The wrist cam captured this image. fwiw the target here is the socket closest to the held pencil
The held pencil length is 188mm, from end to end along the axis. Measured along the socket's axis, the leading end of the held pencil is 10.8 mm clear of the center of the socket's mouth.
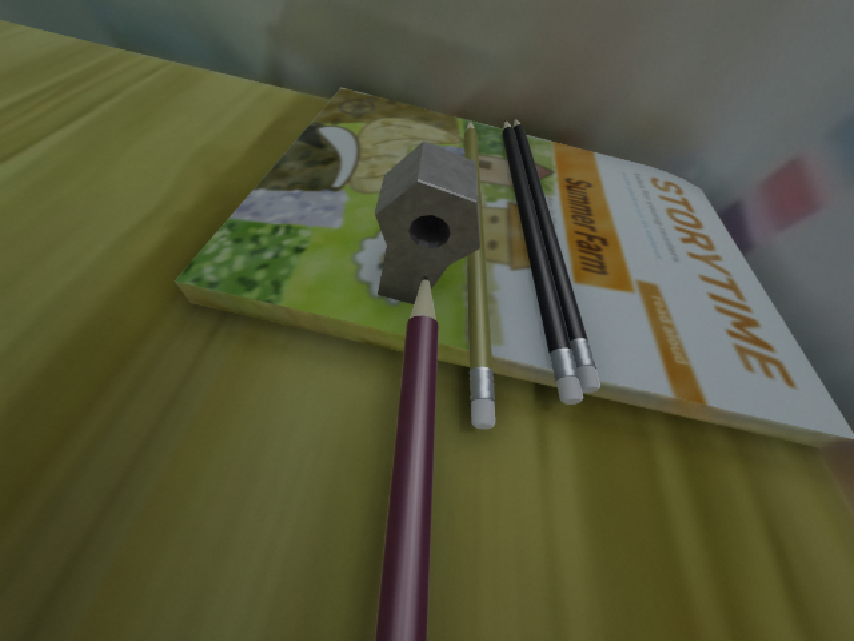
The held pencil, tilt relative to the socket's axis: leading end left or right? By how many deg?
1 degree left
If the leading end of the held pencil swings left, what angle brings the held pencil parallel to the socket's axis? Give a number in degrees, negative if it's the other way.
-1
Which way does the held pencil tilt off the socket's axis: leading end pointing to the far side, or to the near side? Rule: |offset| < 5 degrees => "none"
none
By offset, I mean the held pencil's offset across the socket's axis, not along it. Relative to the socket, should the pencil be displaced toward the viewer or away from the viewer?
Toward the viewer
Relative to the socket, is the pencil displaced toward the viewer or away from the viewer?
Away from the viewer
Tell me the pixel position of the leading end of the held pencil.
(426, 270)
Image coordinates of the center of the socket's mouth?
(429, 232)
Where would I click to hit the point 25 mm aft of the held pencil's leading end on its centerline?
(420, 355)
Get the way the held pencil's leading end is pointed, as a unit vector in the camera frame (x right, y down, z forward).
[0.05, -0.83, 0.56]
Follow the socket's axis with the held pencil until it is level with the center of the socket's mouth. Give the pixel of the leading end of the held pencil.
(429, 243)
